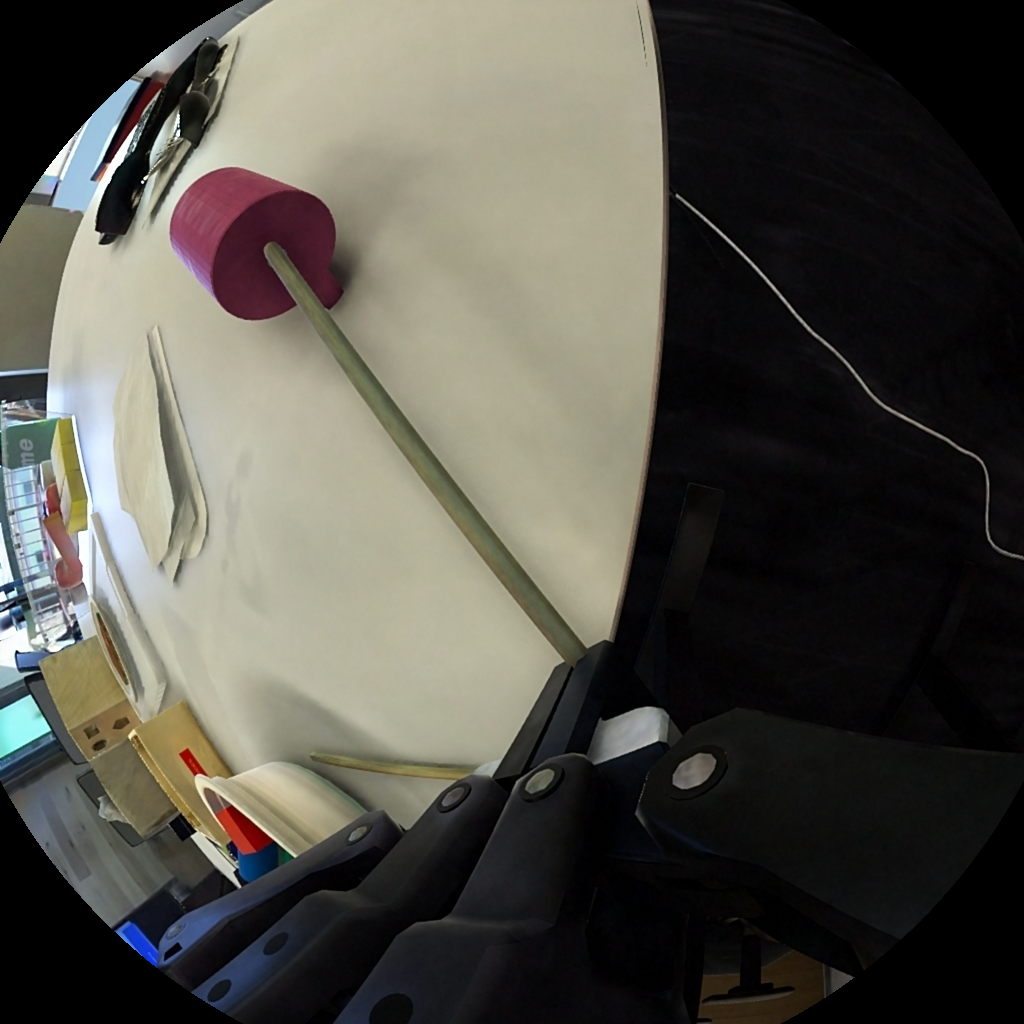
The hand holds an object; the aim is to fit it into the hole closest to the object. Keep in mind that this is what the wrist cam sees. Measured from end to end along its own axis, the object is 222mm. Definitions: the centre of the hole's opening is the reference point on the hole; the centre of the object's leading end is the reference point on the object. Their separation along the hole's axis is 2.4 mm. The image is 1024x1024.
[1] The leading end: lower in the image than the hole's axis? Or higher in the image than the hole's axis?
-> higher
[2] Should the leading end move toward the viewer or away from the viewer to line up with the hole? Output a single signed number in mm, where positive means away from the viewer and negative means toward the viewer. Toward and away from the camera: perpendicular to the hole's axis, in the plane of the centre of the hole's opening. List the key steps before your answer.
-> Leading end at (269, 246), hole at (277, 258)
Gap along the axis ≈ 2.4 mm
Pushed straight in, it lands at (266, 244)
Its miss has a component of 17.5 px toward the viewer
Scale that way ≈ 2.7 px/mm
Offset = 17.5 / 2.7 = 6.5 mm
Answer: 6.5
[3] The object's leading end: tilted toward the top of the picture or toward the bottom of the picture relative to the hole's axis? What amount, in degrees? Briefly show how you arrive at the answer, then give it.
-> Leading end at (269, 246)
50 mm back along its center line: (354, 367)
If it were straight, that would be at (376, 322)
The difference has a component of 50.7 px toward the bottom of the picture
At about 4.9 px/mm, that's 50.7 / 4.9 = 10.3 mm
Its back end leans asin(10.3 / 50) = 12° that way, so its leading end points toward the top of the picture
Answer: up, 12 degrees
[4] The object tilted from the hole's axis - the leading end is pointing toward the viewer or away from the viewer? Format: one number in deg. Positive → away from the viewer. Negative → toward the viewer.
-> -6
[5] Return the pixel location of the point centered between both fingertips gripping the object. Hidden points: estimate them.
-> (610, 686)
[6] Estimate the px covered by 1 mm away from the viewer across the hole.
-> 2.6
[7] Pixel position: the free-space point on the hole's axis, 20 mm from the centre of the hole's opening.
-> (310, 282)
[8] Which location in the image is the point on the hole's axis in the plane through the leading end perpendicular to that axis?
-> (280, 260)
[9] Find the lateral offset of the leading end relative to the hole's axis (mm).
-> 6.6 mm
